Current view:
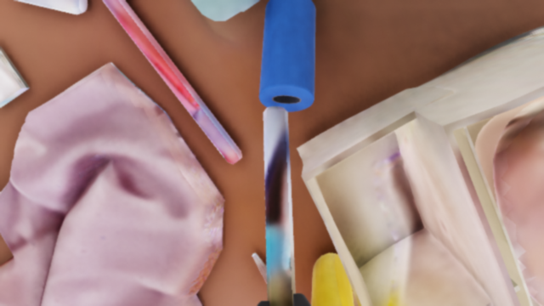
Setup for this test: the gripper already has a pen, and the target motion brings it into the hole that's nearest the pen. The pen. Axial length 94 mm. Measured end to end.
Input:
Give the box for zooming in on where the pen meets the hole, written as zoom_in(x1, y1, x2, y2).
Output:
zoom_in(210, 60, 330, 180)
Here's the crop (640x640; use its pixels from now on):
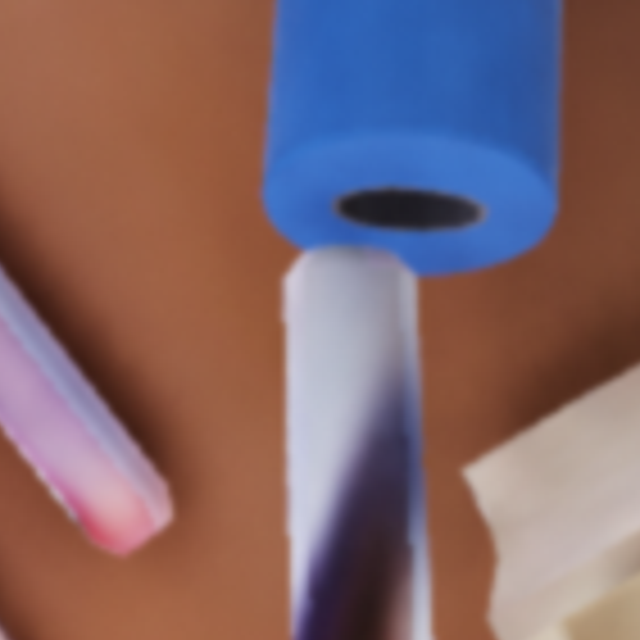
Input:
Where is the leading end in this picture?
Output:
(348,254)
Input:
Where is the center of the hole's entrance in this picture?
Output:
(409,210)
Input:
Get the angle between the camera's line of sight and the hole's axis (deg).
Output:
61.6
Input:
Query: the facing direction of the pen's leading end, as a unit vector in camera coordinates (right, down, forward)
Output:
[-0.02, -0.94, 0.33]
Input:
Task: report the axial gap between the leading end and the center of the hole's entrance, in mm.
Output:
3.4
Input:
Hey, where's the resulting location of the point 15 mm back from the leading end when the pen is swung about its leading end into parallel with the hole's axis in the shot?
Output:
(337,458)
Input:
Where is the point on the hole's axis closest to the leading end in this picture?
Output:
(407,254)
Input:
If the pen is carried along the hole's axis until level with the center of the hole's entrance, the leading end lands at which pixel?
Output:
(351,210)
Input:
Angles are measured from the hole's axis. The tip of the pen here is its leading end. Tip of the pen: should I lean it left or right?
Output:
Right.
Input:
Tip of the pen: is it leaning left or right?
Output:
Left.
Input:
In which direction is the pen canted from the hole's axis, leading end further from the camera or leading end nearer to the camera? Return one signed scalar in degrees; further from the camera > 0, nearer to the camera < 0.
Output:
-0.3
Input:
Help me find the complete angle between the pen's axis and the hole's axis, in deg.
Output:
4.4
